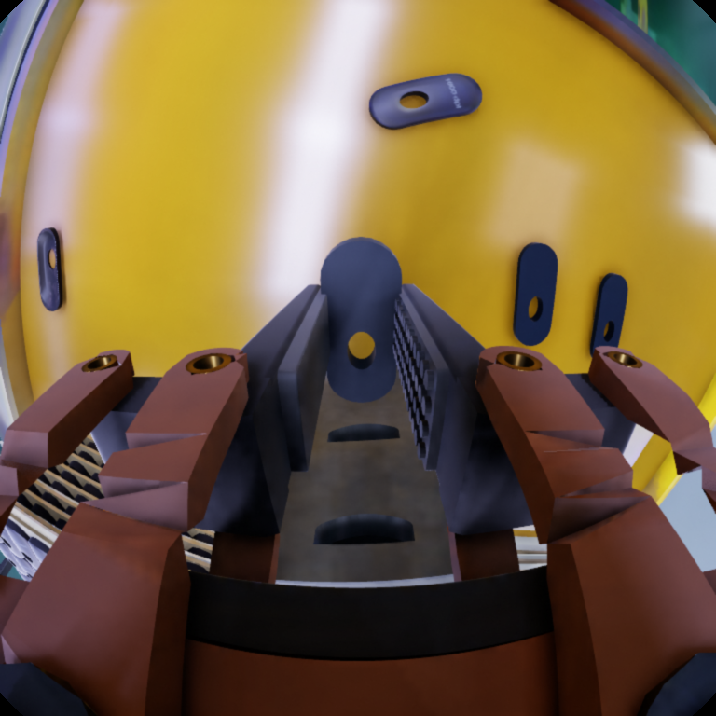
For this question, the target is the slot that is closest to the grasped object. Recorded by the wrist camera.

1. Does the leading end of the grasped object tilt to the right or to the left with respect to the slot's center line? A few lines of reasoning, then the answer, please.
Leading end at [361, 397]
50 mm back along its center line: [361, 261]
If it were straight, that would be at [350, 256]
The difference has a component of 9.8 px to the right
At about 3.36 px/mm, that's 9.8 / 3.36 = 2.9 mm
Its back end leans asin(2.9 / 50) = 3° that way, so its leading end points to the left
=> left
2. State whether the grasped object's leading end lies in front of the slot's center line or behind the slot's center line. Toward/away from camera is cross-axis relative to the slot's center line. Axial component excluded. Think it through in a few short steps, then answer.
Leading end at [361, 397], slot at [363, 431]
Gap along the axis ≈ 16.8 mm
Pushed straight in, it lands at [364, 434]
Its miss has a component of 2.7 px toward the viewer
Scale that way ≈ 1.51 px/mm
Offset = 2.7 / 1.51 = 1.8 mm
=> in front
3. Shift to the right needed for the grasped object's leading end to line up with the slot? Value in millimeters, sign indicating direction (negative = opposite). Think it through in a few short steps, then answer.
Leading end at [361, 397], slot at [363, 431]
Gap along the axis ≈ 16.8 mm
Pushed straight in, it lands at [364, 434]
Its miss has a component of 0.9 px to the right
Scale that way ≈ 2.58 px/mm
Offset = 0.9 / 2.58 = 0.3 mm
=> -0.3
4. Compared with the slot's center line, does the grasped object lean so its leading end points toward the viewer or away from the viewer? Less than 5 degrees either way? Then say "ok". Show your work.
If it were straight, the grasped object would be seen about 60° from end-on
It's seen about 50° from end-on
Its back end leans 60 - 50 = 10° toward the viewer, so its leading end points away from the viewer
=> away
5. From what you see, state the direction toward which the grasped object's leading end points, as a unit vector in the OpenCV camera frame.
[0.01, 0.83, 0.55]
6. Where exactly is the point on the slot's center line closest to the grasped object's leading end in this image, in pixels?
[360, 394]
